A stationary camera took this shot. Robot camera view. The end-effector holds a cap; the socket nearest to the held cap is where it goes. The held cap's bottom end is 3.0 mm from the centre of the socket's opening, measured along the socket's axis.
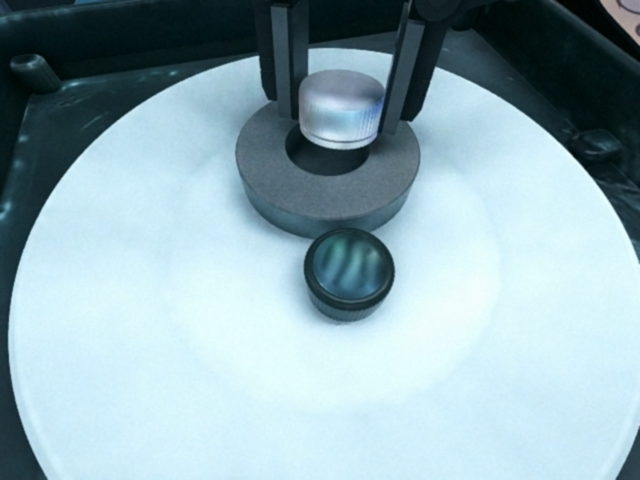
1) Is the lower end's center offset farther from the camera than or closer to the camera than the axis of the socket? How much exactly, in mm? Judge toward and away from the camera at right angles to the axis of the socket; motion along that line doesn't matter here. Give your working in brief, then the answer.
Lower end at (338, 127), socket at (328, 143)
Gap along the axis ≈ 3.0 mm
Pushed straight in, it lands at (338, 133)
Its miss has a component of 10.6 px farther from the camera
Scale that way ≈ 1.65 px/mm
Offset = 10.6 / 1.65 = 6.4 mm
=> Farther, 6.4 mm
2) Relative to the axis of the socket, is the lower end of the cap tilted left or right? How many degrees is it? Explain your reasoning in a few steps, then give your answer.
Lower end at (338, 127)
10 mm back along its center line: (341, 104)
If it were straight, that would be at (340, 106)
The difference has a component of 0.7 px right
At about 2.57 px/mm, that's 0.7 / 2.57 = 0.3 mm
Its top leans asin(0.3 / 10) = 2° that way, so its lower end points left
=> Left, 2 degrees
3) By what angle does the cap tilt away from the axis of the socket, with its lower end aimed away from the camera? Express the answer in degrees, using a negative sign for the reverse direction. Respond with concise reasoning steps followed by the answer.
Lower end at (338, 127)
10 mm back along its center line: (341, 104)
If it were straight, that would be at (340, 106)
The difference has a component of 2.8 px farther from the camera
At about 1.63 px/mm, that's 2.8 / 1.63 = 1.7 mm
Its top leans asin(1.7 / 10) = 10° that way, so its lower end points closer to the camera
=> -10
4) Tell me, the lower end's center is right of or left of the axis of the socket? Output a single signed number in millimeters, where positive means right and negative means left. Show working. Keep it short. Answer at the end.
Lower end at (338, 127), socket at (328, 143)
Gap along the axis ≈ 3.0 mm
Pushed straight in, it lands at (338, 133)
Its miss has a component of 9.7 px right
Scale that way ≈ 2.39 px/mm
Offset = 9.7 / 2.39 = 4.1 mm
=> 4.1
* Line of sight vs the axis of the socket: 48 degrees
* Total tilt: 10 degrees
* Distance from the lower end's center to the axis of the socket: 7.6 mm
